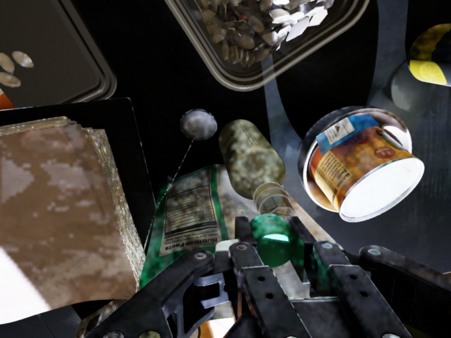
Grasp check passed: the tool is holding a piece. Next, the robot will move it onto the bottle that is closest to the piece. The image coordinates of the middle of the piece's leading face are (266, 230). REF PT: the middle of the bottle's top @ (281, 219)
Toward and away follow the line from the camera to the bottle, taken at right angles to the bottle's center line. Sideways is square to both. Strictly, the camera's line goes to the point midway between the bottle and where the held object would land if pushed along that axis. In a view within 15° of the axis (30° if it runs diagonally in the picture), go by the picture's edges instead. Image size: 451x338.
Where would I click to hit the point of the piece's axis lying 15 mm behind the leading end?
(271, 248)
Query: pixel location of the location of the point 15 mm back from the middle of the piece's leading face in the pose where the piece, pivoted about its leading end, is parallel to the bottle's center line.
(273, 247)
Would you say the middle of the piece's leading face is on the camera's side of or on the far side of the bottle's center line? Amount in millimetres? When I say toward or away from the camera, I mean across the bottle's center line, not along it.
Camera's side, 6.5 mm
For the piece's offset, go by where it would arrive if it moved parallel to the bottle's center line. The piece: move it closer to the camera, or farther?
Farther
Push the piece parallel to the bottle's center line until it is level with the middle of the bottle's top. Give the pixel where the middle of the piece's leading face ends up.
(262, 219)
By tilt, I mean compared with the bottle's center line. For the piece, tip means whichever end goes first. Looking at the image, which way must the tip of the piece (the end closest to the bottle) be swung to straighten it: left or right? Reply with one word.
left
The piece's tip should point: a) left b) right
a
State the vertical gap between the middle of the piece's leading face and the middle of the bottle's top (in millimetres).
11.6 mm
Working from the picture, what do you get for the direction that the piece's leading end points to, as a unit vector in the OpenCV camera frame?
[-0.05, -0.43, 0.90]
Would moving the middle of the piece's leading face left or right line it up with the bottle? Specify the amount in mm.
Right, 10.9 mm
